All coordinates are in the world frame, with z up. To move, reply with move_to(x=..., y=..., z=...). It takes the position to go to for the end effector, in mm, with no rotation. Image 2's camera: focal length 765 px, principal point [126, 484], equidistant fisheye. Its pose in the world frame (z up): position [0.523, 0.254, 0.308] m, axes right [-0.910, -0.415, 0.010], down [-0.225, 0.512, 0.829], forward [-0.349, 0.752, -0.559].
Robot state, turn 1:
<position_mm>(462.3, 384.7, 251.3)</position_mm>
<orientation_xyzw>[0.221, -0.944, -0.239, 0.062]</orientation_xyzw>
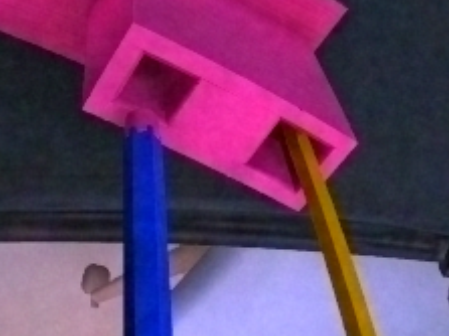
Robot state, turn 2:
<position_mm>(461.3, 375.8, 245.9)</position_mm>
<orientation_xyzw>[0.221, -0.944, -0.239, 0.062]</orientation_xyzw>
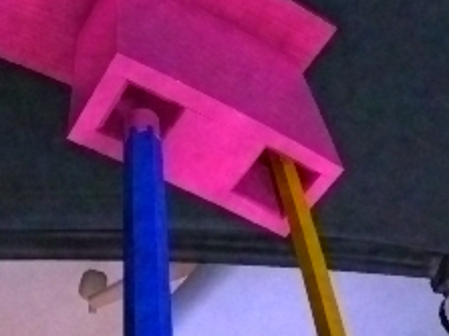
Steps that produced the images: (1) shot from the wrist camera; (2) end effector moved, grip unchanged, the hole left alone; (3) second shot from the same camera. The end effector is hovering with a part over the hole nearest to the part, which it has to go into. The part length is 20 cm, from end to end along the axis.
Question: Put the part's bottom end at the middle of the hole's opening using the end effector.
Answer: move_to(x=461.6, y=376.1, z=244.7)
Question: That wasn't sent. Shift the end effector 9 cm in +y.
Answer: move_to(x=461.3, y=465.8, z=245.9)
